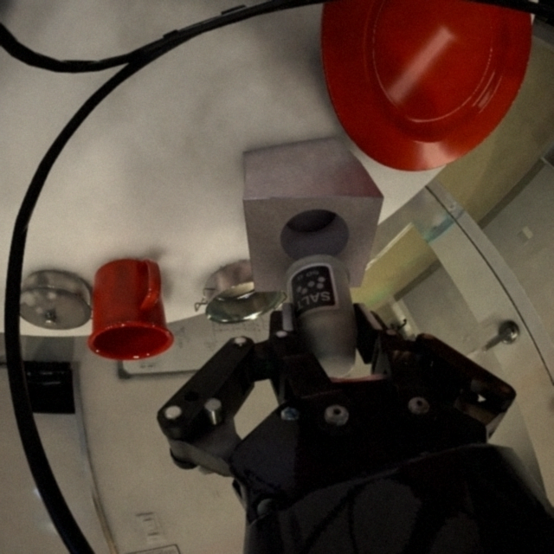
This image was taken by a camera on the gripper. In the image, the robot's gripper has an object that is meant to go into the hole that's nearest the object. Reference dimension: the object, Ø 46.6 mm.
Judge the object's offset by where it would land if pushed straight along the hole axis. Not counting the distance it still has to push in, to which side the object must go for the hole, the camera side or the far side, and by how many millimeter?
To the camera side, 22.7 mm.
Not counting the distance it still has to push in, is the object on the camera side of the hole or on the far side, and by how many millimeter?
On the far side, 22.7 mm.
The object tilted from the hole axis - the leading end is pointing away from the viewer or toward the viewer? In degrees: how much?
5.0 degrees away
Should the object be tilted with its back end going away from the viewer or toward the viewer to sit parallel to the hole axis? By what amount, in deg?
5.0 degrees away
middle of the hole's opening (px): (315,238)
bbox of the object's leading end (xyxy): [283, 253, 349, 301]
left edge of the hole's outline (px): (281,245)
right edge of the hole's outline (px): (349,232)
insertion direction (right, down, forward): [-0.03, -0.73, 0.68]
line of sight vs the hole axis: 39.9 degrees
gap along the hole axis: 1.69 cm
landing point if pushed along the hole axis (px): (313,262)
